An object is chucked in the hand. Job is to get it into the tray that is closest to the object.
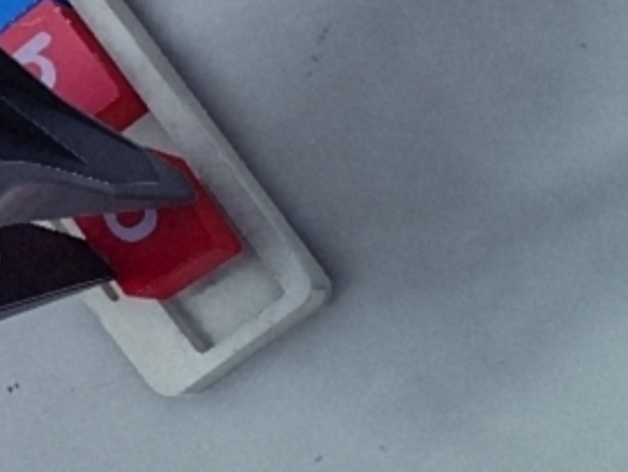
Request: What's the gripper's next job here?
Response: Roll the object 3 deg counterclockwise, as seen from its back end. Move the object 1 mm away from the camera. Then push it straight in.
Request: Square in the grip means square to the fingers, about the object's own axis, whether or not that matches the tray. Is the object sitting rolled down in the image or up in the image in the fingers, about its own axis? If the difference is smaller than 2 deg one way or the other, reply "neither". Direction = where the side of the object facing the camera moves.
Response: down
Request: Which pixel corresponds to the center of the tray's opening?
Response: (169, 227)
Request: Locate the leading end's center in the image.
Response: (171, 230)
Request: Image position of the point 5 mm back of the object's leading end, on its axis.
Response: (153, 226)
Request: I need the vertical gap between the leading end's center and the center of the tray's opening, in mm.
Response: 1
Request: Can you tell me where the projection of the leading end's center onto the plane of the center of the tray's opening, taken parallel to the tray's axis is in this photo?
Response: (173, 230)
